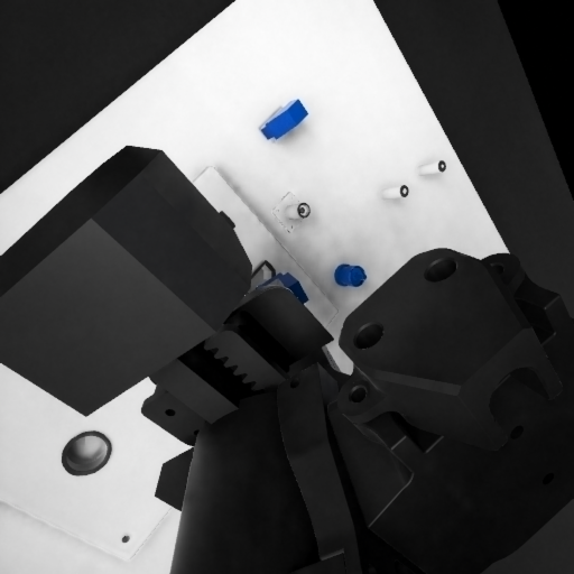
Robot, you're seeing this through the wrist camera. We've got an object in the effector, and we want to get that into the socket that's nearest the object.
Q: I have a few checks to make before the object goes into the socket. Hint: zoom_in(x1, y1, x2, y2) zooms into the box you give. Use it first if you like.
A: zoom_in(180, 230, 300, 350)
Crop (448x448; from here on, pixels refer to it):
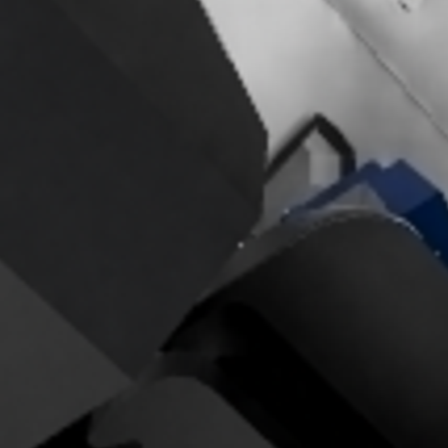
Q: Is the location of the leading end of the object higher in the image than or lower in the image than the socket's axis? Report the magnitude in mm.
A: lower, 1.3 mm
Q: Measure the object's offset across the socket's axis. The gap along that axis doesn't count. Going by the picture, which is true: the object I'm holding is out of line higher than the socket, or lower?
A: lower
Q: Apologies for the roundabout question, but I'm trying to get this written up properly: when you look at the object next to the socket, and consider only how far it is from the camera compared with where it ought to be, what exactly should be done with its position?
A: Move it closer to the camera
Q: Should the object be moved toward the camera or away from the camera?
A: toward the camera
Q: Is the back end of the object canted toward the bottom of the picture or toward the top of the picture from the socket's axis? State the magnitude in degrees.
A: down, 14°
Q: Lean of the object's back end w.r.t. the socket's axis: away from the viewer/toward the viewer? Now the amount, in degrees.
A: toward, 7°
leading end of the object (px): (338,210)
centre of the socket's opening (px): (298,194)
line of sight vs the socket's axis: 26°
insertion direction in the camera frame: [-0.49, -0.09, 0.87]
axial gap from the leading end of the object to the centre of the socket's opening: 6.1 mm
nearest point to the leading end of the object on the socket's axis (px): (316,198)
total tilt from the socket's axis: 16°
